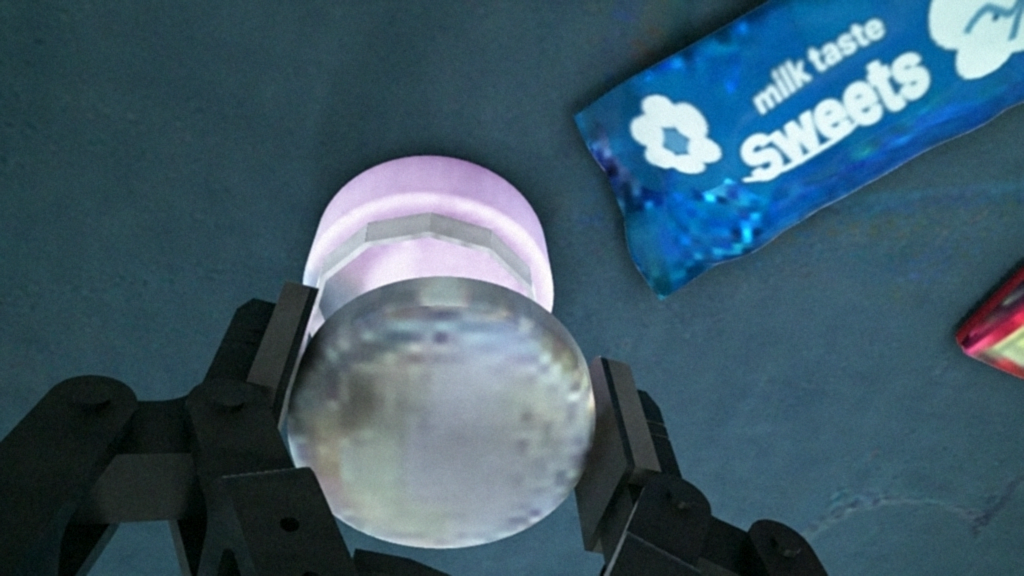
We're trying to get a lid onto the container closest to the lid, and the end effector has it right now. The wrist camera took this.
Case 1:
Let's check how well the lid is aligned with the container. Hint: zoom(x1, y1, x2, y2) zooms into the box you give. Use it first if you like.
zoom(220, 100, 690, 570)
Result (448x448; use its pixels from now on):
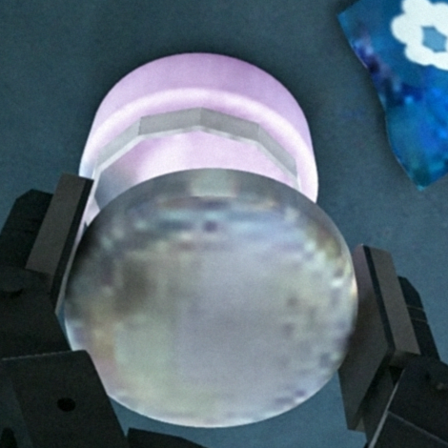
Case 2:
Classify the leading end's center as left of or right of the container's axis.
Right
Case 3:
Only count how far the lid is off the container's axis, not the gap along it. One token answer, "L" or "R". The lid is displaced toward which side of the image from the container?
R
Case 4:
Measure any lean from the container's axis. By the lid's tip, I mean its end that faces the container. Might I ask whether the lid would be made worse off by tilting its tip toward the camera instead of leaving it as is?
No
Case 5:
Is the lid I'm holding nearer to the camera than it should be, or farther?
It's nearer than it should be.
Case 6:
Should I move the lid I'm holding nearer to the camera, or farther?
I should move it farther.
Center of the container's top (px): (195, 219)
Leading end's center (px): (213, 291)
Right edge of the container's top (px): (305, 224)
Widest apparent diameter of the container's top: 220 px
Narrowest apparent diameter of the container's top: 168 px
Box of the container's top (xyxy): [85, 127, 305, 297]
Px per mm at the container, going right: 4.1
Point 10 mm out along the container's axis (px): (193, 246)
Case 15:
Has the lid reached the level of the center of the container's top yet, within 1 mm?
No
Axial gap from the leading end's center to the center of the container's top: 30.4 mm
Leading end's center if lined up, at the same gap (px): (189, 309)
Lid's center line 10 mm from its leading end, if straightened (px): (212, 326)
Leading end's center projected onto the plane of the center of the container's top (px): (216, 202)
